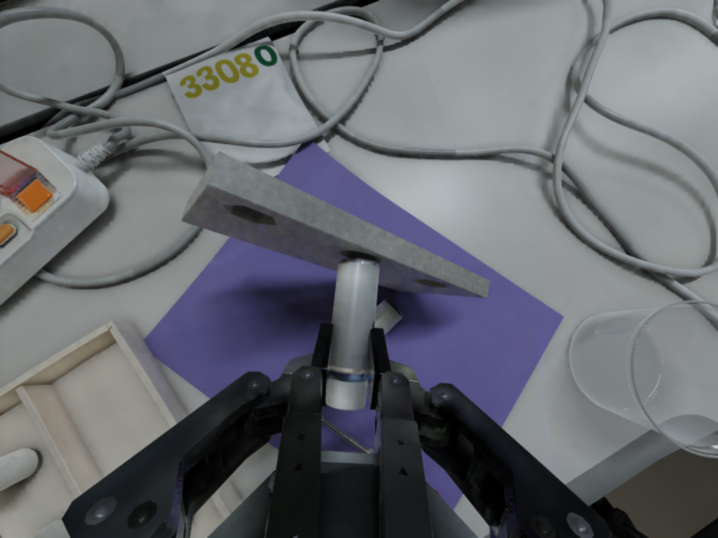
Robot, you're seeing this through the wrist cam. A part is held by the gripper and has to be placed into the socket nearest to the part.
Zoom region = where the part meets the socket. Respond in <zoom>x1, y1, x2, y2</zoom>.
<zoom>230, 230, 440, 440</zoom>
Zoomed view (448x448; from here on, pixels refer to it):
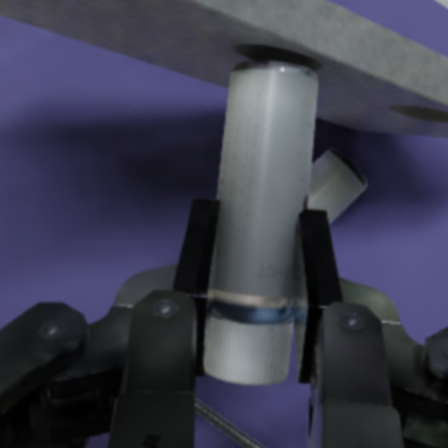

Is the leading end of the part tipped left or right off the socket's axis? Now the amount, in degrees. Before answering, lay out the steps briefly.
Leading end at [275, 68]
50 mm back along its center line: [256, 258]
If it were straight, that would be at [234, 254]
The difference has a component of 22.7 px right
At about 3.87 px/mm, that's 22.7 / 3.87 = 5.9 mm
Its rear end leans asin(5.9 / 50) = 7° that way, so its leading end points left
Answer: Left, 7°

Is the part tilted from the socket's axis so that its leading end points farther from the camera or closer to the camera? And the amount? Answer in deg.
Farther, 1°

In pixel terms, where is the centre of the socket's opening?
[277, 58]

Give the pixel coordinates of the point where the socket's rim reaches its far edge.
[276, 66]

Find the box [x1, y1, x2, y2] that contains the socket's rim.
[233, 43, 322, 70]

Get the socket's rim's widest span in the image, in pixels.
92 px

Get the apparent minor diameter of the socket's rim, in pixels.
19 px

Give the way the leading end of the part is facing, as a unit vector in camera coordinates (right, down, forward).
[0.10, -0.98, 0.19]

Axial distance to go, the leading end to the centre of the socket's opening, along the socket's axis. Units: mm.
3.0 mm

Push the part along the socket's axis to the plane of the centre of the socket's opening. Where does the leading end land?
[277, 58]
